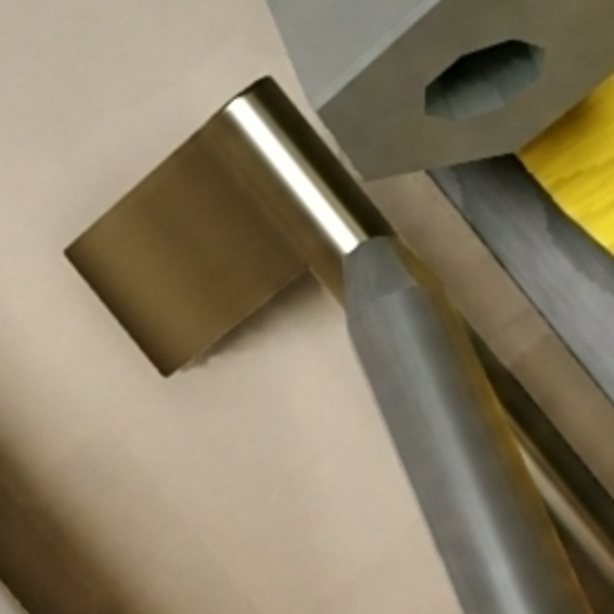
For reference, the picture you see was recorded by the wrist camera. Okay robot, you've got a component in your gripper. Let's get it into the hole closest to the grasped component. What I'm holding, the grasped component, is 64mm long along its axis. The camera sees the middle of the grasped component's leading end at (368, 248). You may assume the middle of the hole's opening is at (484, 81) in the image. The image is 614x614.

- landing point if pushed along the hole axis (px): (358, 224)
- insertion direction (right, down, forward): [-0.35, -0.84, 0.41]
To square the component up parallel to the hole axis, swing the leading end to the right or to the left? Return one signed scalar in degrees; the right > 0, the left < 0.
0.9
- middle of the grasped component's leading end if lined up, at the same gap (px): (496, 107)
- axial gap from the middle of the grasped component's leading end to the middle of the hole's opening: 1.9 mm
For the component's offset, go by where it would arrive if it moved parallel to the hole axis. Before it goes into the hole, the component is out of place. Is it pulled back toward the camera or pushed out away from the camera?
Pushed out
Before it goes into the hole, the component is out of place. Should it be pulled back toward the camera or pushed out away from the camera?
Pulled back
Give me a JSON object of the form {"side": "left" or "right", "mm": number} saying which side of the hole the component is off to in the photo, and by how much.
{"side": "left", "mm": 11.0}
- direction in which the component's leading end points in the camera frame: [-0.36, -0.84, 0.41]
